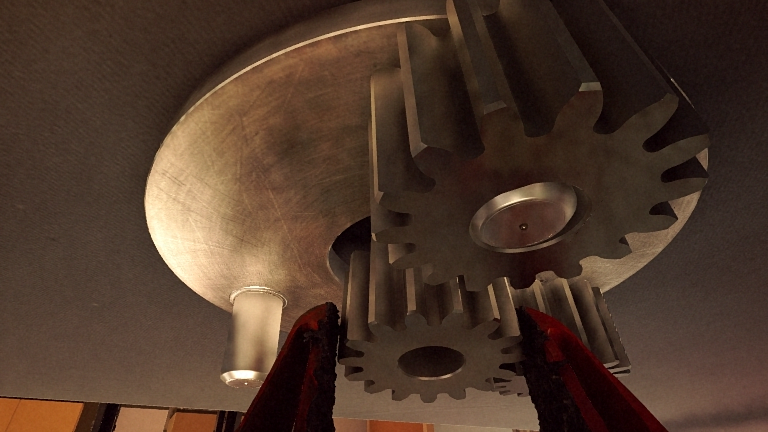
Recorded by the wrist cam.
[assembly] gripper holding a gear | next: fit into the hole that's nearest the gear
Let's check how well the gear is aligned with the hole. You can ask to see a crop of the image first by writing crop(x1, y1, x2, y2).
crop(250, 72, 610, 432)
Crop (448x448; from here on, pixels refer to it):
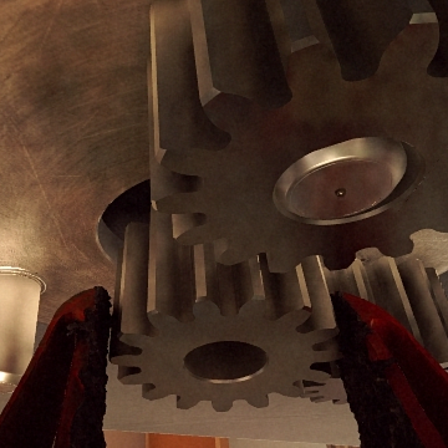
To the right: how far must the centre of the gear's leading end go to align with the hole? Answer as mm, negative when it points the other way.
-0.5
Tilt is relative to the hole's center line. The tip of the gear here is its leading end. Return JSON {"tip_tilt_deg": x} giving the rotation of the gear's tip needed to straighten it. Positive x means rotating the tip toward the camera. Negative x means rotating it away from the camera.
{"tip_tilt_deg": 11}
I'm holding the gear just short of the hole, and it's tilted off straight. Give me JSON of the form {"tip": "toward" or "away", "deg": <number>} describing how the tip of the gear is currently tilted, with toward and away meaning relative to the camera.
{"tip": "away", "deg": 11}
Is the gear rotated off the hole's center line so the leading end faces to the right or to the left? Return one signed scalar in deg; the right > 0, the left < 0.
1
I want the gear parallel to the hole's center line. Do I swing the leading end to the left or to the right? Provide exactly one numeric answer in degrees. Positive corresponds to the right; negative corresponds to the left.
-1
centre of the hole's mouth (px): [211, 235]
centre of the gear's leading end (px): [215, 254]
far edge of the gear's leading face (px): [221, 308]
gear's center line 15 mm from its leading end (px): [221, 314]
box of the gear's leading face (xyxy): [118, 184, 314, 308]
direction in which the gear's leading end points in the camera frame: [0.00, -0.68, 0.74]
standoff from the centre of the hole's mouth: 4.6 mm
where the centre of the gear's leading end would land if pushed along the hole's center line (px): [213, 236]
